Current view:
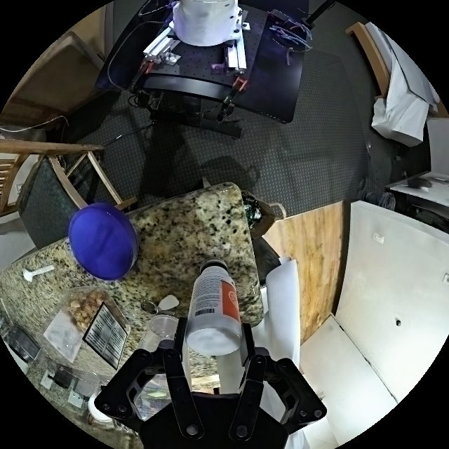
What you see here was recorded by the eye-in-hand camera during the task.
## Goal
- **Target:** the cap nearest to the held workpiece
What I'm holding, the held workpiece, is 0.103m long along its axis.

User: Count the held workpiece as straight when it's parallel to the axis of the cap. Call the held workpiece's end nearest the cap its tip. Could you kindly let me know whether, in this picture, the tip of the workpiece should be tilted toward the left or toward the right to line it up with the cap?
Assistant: The tip should be tilted toward the left.

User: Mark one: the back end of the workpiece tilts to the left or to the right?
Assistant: left

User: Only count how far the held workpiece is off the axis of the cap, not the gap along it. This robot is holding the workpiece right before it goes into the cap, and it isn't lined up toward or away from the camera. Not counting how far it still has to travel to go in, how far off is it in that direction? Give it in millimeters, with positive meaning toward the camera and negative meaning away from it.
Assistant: +3.2 mm

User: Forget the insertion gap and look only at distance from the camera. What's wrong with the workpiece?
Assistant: Too close to the camera.

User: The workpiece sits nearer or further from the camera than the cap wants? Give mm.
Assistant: Nearer, 3.2 mm.
